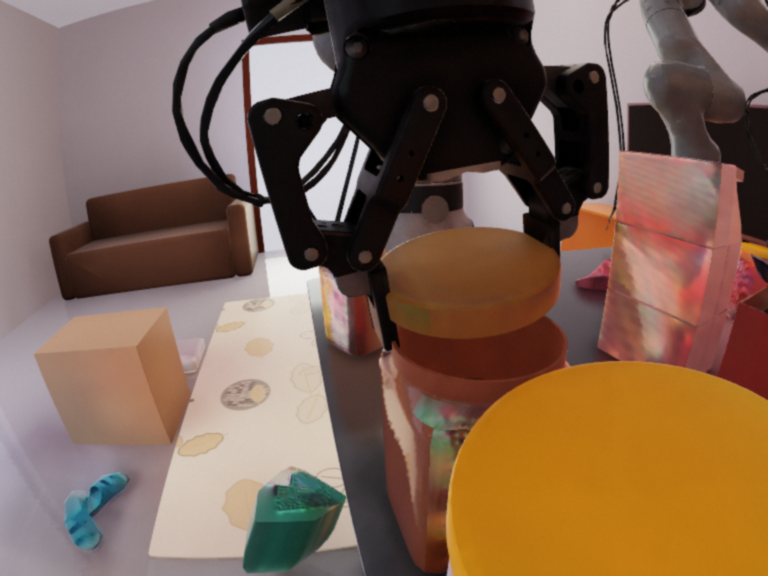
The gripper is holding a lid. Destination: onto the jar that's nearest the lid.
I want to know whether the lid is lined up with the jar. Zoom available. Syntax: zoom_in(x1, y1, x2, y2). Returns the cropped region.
zoom_in(330, 170, 650, 490)
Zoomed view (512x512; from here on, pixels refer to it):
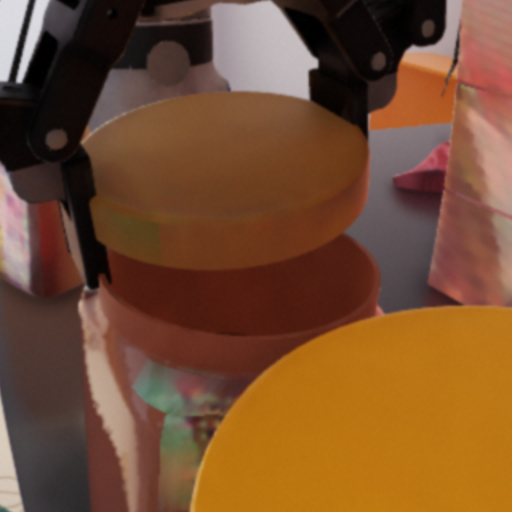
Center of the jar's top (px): [240, 260]
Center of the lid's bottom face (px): [221, 182]
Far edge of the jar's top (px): [240, 207]
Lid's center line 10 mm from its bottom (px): [219, 148]
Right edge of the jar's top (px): [379, 266]
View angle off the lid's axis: 61°
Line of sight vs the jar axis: 64°
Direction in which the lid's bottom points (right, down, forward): [0.16, 0.87, 0.47]
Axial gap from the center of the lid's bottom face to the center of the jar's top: 17 mm
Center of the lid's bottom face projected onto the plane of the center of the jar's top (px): [219, 239]
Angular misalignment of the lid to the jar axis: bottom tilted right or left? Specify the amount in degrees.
5° right
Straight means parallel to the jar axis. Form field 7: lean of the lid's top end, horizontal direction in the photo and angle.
Left, 5°
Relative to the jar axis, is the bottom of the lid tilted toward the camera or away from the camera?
Away
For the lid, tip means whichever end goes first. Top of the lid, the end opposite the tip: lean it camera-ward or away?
Away
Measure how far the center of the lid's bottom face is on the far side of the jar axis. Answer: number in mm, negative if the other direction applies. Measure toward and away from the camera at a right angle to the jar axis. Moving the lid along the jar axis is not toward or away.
13
